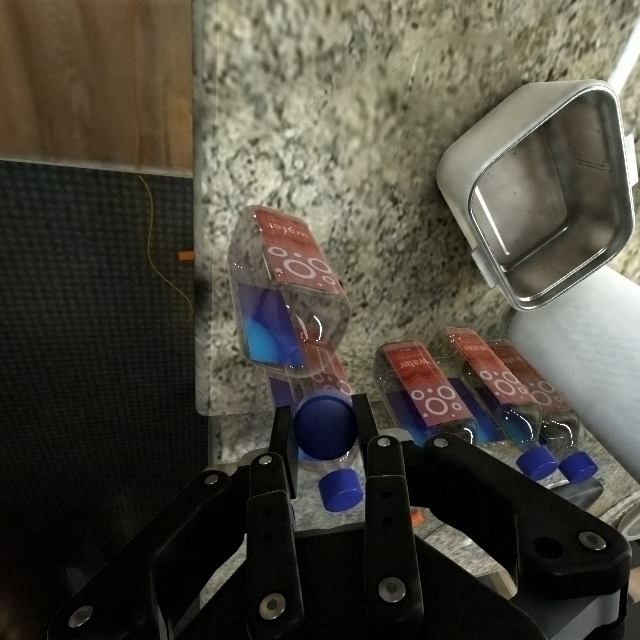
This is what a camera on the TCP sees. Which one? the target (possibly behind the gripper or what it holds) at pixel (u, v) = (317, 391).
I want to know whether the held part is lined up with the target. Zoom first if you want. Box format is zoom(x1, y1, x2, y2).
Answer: zoom(280, 360, 400, 480)
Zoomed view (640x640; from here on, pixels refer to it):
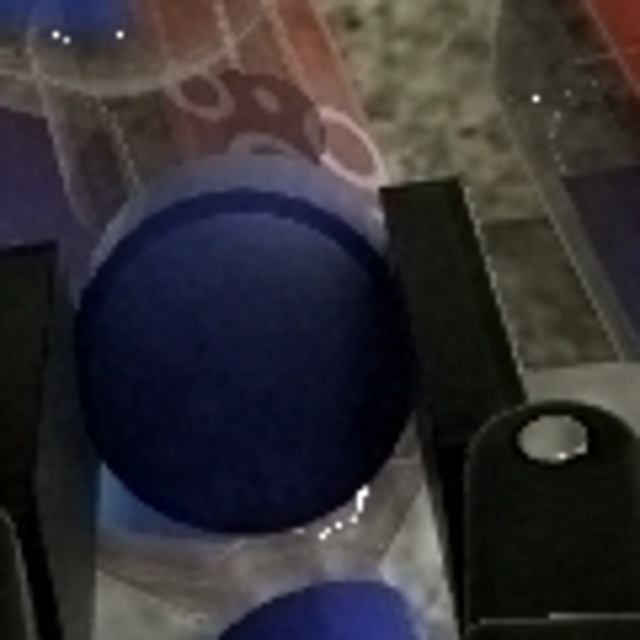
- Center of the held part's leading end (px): (246, 316)
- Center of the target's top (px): (199, 167)
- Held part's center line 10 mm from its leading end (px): (245, 346)
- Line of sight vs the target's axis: 50.8°
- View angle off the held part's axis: 14.5°
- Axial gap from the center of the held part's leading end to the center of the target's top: 14 mm
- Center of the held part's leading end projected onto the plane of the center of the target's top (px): (207, 202)
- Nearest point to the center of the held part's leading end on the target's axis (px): (238, 282)
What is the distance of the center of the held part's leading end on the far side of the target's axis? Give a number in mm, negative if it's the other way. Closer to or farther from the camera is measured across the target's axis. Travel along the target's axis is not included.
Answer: 5
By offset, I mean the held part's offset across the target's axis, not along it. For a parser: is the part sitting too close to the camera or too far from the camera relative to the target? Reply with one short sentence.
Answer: It is too far from the camera.
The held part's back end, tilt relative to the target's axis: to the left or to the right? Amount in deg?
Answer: 5.4° left
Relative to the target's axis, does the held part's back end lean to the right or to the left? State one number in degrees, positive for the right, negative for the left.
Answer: -5.4
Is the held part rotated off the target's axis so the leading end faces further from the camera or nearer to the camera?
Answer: Further
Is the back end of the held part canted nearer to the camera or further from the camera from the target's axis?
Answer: Nearer
